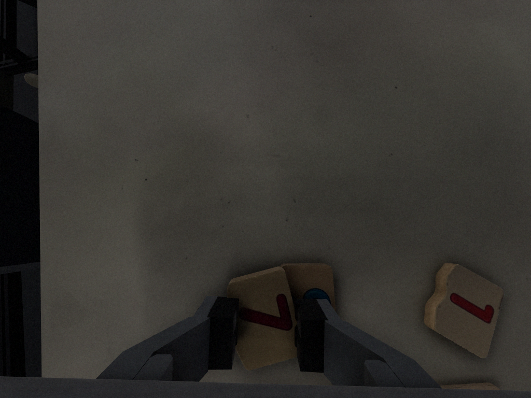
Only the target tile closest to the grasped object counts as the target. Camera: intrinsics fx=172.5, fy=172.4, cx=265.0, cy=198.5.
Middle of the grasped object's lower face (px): x=263, y=311
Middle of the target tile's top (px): x=306, y=303
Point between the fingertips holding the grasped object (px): x=266, y=312
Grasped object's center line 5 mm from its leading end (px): x=263, y=318
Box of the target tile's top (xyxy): [277, 264, 338, 346]
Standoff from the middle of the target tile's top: 4.2 mm
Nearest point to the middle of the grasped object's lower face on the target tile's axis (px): x=309, y=307
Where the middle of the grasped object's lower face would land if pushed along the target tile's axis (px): x=263, y=307
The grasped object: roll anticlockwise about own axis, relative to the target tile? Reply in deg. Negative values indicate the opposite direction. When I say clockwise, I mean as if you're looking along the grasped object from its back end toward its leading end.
14
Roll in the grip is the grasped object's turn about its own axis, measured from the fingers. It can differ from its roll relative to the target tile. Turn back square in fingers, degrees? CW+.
+16°
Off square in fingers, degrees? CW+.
-16°
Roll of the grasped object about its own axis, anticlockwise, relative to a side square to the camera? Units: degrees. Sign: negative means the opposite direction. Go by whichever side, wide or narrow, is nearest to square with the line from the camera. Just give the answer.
15
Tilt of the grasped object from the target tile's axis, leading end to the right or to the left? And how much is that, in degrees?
Right, 2°
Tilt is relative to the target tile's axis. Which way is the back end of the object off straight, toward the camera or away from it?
Away from the camera, by 4°.
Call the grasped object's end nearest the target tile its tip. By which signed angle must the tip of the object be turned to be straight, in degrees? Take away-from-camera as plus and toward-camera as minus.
+4°
